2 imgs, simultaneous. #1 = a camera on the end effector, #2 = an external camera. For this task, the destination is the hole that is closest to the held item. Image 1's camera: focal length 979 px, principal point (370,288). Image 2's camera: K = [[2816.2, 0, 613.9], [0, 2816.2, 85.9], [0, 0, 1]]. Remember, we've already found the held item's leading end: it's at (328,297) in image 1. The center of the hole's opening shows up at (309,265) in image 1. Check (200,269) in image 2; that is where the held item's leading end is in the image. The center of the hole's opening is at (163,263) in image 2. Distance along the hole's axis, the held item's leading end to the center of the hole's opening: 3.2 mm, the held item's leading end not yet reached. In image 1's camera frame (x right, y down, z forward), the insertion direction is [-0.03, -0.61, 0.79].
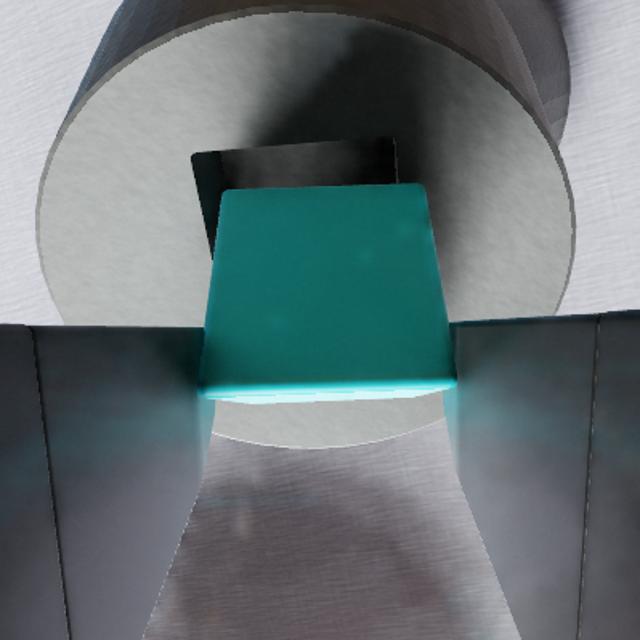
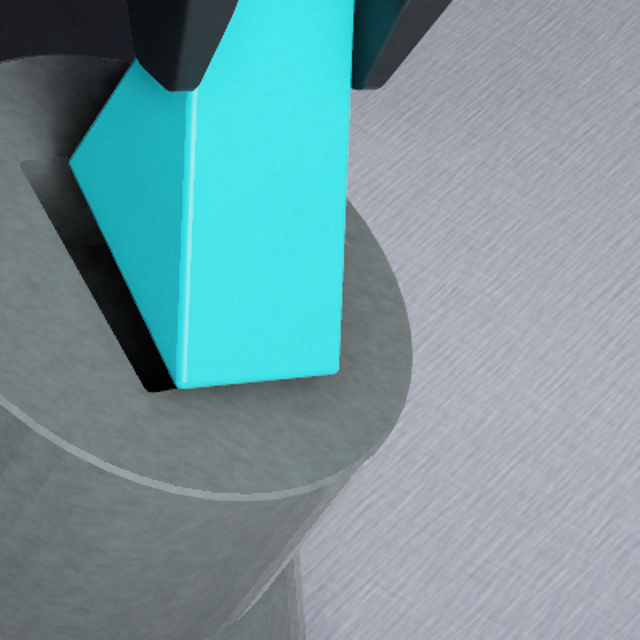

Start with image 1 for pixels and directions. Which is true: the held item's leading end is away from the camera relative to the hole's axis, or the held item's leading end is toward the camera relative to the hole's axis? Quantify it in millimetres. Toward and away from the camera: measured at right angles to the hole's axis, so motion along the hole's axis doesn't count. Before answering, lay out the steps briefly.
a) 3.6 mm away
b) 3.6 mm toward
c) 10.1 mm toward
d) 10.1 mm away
Image 1: leading end at (328,297), hole at (309,265)
Image 2: leading end at (200,269), hole at (163,263)
Let g be the gap along the axis, d the offset away from image 1's camera, and s the offset to the right in image 1
s ≈ 3.1 mm
In image 1 it looks 4.8 mm out along the axis: 0.59 g + 0.81 d - 0.01 s = 4.8
In image 2 it looks 2.2 mm out along the axis: 0.75 g - 0.46 d + 0.48 s = 2.2
Solving: g = 3.2 mm, d = 3.6 mm
Answer: a
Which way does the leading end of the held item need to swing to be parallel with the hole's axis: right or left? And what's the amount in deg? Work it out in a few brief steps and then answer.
Leading end at (328,297)
30 mm back along its center line: (332,442)
If it were straight, that would be at (327,440)
The difference has a component of 4.7 px right
At about 7.78 px/mm, that's 4.7 / 7.78 = 0.6 mm
Its back end leans asin(0.6 / 30) = 1° that way, so its leading end points left
Answer: Right, 1°
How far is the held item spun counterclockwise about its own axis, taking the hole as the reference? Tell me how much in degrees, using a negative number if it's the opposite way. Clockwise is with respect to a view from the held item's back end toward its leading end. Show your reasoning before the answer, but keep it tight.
Across its leading end, its midline runs from (235,300) to (421,293)
Matched to the hole, that would run from (235,305) to (421,289)
So it's rolled about 4° clockwise
Answer: -4
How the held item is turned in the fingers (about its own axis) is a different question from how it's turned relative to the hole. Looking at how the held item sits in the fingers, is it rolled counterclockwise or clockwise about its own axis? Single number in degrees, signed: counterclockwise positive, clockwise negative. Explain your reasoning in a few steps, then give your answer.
Across its leading end, its midline runs from (235,300) to (421,293)
Square in the fingers, that would run from (235,300) to (421,294)
So it's rolled about 1° counterclockwise
Answer: 1
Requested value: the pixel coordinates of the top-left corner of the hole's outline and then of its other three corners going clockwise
(189,152), (395,135), (410,360), (236,373)
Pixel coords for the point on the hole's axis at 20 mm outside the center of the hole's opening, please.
(306,350)
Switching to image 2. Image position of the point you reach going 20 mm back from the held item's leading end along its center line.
(265,181)
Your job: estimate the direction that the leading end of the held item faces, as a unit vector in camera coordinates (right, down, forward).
[-0.53, 0.65, 0.54]
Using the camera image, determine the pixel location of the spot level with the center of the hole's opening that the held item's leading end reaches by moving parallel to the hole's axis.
(190,283)
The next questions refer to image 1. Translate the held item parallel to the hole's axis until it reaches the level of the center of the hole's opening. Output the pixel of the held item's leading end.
(328,284)
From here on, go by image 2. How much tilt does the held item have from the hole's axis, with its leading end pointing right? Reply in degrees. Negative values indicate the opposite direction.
-1
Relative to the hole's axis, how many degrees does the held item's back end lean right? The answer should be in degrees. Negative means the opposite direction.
1
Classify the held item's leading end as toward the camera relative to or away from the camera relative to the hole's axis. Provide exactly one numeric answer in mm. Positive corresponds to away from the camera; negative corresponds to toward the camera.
-0.3
